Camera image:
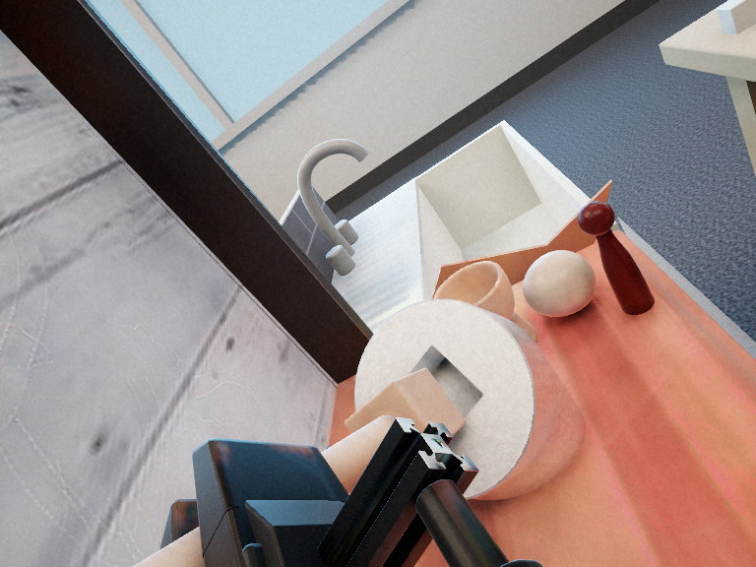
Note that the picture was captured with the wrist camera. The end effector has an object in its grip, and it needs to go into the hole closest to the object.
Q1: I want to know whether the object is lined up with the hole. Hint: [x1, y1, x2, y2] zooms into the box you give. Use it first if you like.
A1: [250, 250, 550, 550]
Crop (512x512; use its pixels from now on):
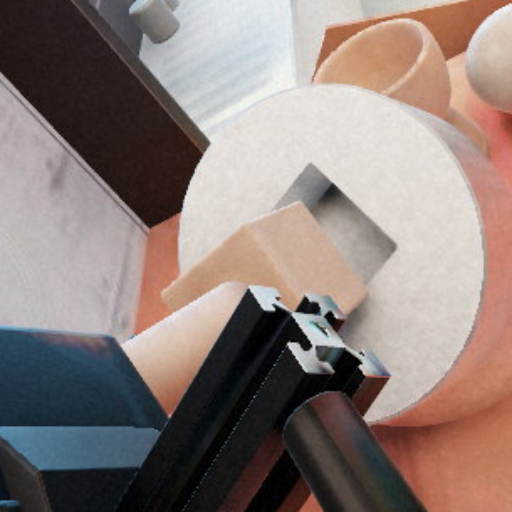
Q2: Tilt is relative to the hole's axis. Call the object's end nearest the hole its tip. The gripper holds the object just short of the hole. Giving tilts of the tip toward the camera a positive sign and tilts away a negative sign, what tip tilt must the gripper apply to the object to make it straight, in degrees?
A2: +4°
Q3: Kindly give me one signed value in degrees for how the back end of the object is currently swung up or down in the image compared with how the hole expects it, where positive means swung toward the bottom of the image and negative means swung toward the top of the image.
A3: +10°
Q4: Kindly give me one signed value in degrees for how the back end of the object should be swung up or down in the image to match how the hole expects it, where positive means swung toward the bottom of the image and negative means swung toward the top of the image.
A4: -10°
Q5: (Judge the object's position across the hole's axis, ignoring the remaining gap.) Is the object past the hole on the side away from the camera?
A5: Yes
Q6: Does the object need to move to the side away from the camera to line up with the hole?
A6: No
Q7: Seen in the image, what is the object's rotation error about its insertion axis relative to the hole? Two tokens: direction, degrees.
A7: clockwise 13
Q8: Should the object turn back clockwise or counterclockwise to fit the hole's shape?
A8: counterclockwise
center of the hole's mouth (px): [315, 248]
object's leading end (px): [295, 276]
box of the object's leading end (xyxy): [224, 198, 371, 354]
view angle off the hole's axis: 25°
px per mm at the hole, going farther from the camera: 3.7
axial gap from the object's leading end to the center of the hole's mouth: 5.0 mm
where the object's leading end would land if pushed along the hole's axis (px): [304, 275]
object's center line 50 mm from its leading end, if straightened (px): [175, 290]
